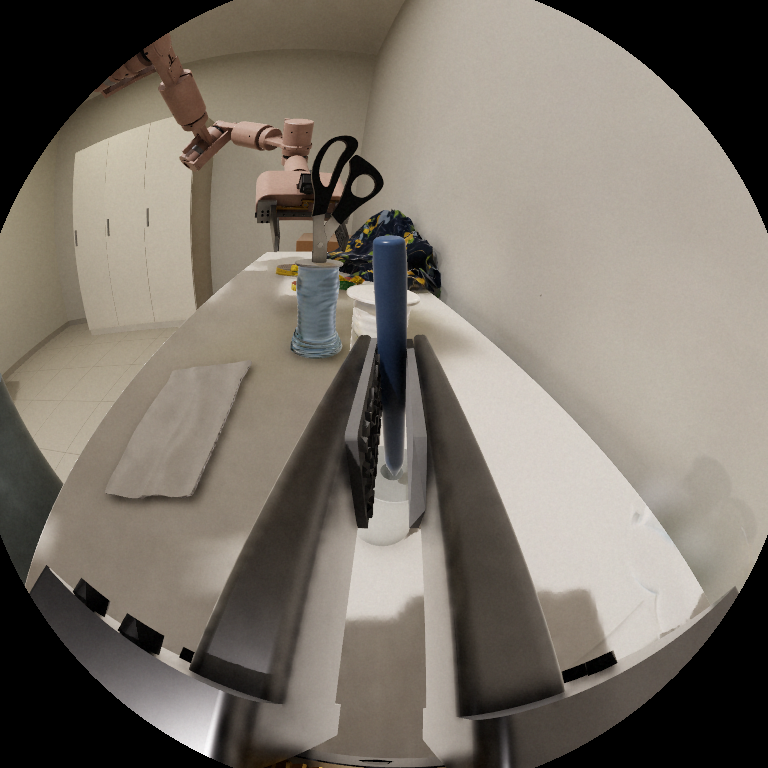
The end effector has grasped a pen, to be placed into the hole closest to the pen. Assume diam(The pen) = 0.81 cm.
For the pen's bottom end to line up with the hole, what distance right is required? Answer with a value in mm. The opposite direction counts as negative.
-1.7

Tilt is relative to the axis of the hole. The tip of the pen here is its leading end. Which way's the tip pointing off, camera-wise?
Away from the camera.

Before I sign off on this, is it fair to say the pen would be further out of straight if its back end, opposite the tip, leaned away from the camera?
No

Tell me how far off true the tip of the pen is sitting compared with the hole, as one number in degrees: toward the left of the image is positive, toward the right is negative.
-7°

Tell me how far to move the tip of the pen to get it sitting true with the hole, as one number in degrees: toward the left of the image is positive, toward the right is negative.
7°

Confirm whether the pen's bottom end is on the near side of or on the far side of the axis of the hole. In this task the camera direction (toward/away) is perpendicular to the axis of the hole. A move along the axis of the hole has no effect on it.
Near side

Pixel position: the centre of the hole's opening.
(391, 471)

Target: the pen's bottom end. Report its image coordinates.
(394, 475)

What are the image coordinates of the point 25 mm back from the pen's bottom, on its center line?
(394, 442)

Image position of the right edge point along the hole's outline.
(403, 473)

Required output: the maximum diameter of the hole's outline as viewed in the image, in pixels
23

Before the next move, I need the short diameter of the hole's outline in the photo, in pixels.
17

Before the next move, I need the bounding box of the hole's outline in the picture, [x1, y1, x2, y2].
[380, 462, 403, 480]

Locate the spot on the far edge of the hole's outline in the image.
(393, 463)

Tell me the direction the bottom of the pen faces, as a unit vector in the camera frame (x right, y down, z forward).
[0.04, 0.75, 0.66]

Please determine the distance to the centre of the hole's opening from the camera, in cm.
14.2 cm

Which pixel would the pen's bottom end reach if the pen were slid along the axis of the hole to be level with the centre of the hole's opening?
(392, 485)

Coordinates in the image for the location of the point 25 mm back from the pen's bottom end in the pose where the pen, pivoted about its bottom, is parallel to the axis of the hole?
(403, 436)

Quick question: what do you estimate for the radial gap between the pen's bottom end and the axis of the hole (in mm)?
8.5
